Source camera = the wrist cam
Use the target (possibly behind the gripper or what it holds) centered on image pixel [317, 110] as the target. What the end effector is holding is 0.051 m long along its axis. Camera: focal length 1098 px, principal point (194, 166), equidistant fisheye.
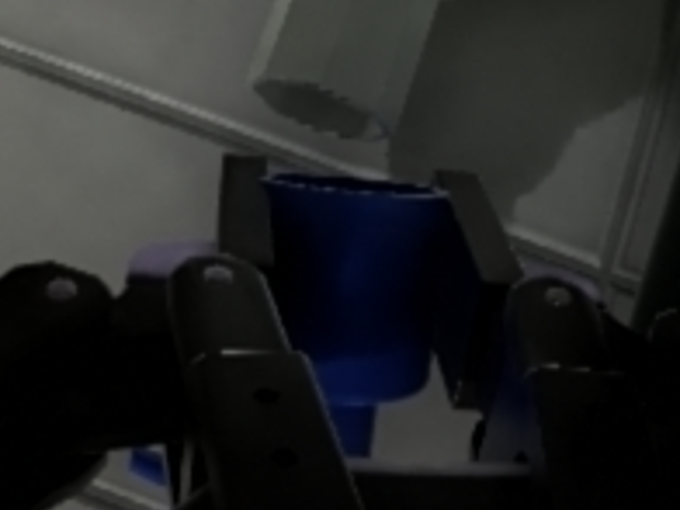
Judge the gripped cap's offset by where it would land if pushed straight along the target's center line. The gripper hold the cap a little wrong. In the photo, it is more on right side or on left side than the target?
Right side
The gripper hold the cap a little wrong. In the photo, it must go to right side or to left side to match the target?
Left side
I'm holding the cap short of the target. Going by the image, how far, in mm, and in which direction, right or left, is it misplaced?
9 mm, right
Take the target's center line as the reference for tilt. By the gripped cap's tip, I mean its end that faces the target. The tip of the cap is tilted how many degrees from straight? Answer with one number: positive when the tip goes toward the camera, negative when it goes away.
+18°
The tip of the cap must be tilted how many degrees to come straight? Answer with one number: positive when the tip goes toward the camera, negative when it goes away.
-18°
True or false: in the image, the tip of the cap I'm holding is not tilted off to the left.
False
